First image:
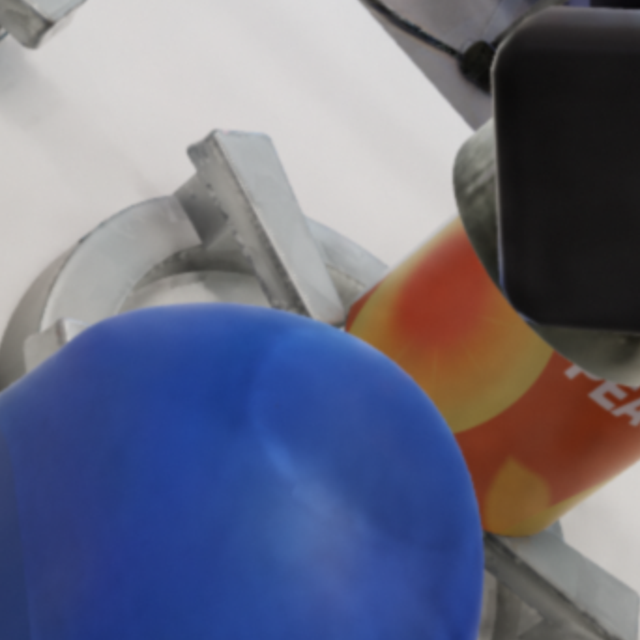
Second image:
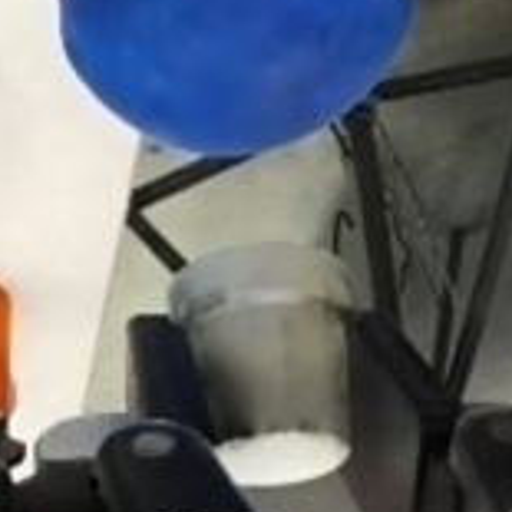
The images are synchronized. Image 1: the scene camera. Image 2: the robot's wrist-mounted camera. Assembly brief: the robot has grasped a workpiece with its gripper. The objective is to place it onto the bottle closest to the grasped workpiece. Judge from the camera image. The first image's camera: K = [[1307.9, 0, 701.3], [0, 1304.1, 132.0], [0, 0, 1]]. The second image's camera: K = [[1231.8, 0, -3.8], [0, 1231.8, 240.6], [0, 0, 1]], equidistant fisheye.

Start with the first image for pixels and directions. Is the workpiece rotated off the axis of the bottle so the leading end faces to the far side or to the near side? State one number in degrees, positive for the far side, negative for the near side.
0.9
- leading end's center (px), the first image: (562, 257)
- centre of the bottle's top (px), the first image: (412, 460)
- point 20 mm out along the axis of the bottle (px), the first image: (576, 336)
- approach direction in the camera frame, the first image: [-0.75, 0.59, 0.28]
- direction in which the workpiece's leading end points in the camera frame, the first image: [-0.75, 0.59, 0.30]
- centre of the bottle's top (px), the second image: (262, 123)
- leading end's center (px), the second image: (259, 288)
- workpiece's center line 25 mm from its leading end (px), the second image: (275, 462)
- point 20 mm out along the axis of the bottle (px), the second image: (276, 245)
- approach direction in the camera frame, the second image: [0.03, -0.86, 0.51]
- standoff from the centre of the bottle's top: 23.2 mm
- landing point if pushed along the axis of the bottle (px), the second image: (246, 146)
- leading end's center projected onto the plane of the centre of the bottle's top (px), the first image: (373, 405)

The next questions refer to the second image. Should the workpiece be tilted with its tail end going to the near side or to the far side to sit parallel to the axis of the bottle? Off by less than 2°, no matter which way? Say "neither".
neither

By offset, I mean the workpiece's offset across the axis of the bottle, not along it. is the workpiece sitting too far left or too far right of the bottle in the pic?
too far left

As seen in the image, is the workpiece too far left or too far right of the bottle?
Too far left
